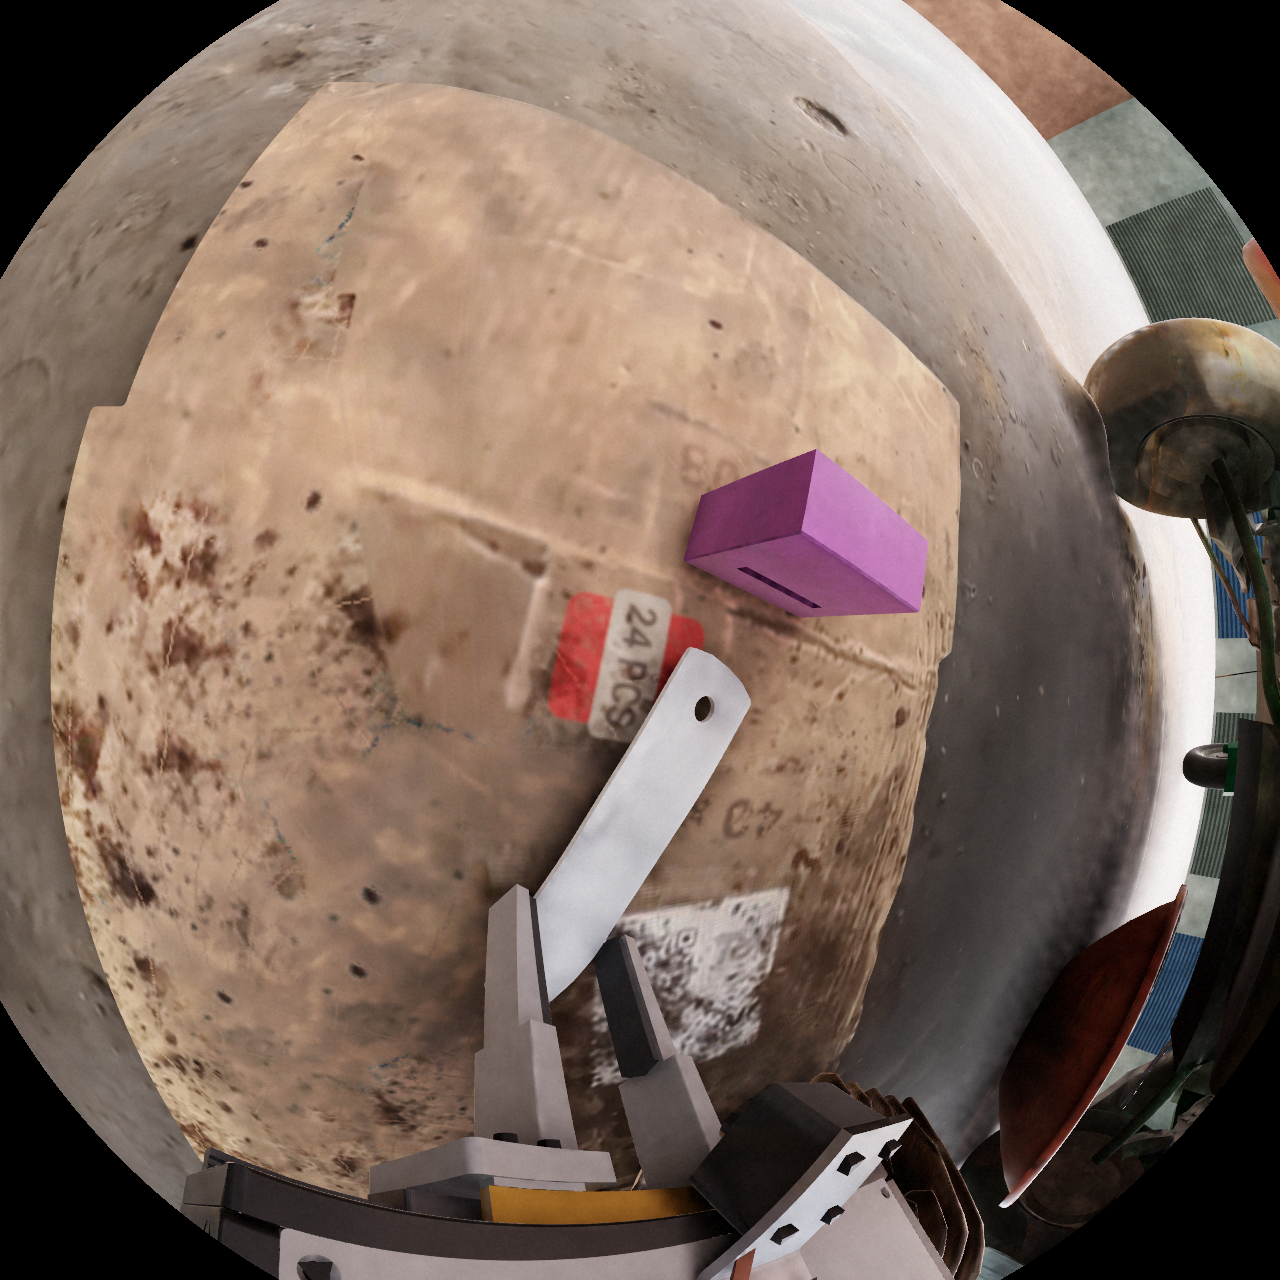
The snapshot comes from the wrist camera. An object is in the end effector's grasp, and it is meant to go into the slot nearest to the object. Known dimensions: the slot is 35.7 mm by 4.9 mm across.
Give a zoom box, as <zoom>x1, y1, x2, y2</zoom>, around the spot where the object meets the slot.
<zoom>360, 420, 1060, 1120</zoom>
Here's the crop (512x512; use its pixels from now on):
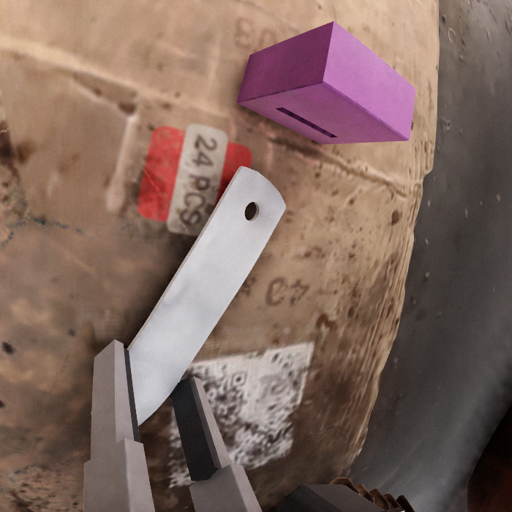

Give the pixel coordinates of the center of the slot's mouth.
(308, 123)

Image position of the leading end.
(268, 181)

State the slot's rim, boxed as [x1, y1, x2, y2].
[275, 107, 338, 137]

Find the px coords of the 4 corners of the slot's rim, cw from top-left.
(275, 108), (282, 107), (338, 137), (330, 137)

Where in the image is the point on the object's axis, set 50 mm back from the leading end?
(206, 284)

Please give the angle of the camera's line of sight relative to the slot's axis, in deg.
72.2°

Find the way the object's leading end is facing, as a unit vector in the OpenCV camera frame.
[0.52, -0.81, 0.26]

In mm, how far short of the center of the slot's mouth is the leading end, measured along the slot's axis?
30.5 mm

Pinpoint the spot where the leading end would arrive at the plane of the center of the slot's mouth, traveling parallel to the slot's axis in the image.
(285, 114)

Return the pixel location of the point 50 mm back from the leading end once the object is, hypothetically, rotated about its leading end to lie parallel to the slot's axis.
(236, 295)

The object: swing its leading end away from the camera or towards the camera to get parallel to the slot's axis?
towards

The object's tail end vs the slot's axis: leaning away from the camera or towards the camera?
towards

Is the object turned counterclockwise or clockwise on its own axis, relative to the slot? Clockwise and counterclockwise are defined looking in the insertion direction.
clockwise

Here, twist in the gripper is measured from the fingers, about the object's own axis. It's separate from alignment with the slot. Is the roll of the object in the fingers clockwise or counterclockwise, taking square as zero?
clockwise

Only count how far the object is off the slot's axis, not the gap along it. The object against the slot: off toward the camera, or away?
toward the camera

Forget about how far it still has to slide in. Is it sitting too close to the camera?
Yes

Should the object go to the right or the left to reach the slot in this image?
The right

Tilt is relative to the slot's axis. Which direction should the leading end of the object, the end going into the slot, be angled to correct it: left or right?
left

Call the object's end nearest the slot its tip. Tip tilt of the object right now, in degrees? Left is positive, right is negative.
-13.9°

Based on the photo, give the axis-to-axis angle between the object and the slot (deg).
17.6°
